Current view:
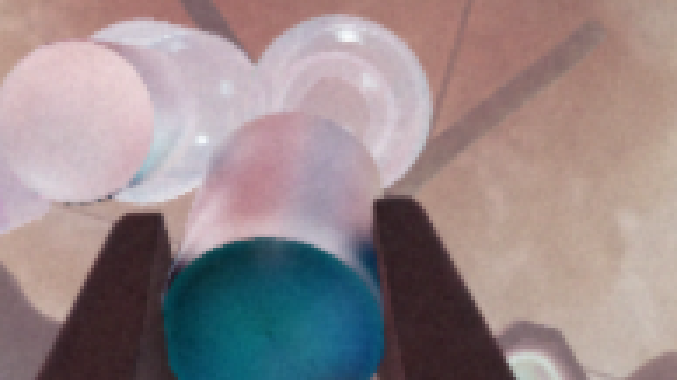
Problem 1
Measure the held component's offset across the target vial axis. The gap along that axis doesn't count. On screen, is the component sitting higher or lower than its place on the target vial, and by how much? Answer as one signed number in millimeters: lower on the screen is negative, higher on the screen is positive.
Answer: -6.4 mm
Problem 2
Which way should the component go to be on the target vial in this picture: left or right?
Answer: right
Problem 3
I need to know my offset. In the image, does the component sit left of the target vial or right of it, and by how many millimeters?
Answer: Left of it, 2.8 mm
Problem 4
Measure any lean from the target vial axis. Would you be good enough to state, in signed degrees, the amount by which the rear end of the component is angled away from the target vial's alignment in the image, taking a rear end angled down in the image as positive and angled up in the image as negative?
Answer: +20.2°
